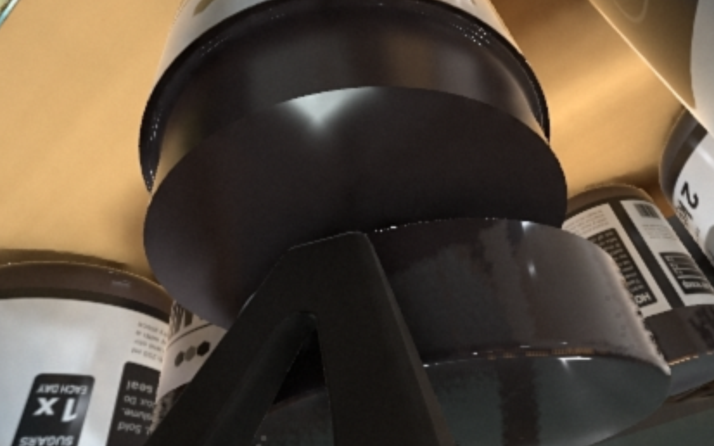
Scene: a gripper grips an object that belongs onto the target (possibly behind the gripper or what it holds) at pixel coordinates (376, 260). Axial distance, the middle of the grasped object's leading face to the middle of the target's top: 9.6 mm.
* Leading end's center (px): (435, 339)
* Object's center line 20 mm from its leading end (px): (447, 423)
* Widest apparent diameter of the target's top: 423 px
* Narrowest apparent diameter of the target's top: 255 px
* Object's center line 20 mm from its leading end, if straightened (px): (453, 423)
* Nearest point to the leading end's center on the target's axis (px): (382, 299)
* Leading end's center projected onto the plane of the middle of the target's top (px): (427, 306)
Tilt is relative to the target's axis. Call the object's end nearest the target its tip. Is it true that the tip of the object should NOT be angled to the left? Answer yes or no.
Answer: no
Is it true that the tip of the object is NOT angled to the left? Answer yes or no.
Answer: yes
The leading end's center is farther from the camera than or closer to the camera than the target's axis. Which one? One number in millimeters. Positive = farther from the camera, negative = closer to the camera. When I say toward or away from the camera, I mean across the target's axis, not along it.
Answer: +25.6
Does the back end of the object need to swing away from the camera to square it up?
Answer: Yes
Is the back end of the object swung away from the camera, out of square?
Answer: No
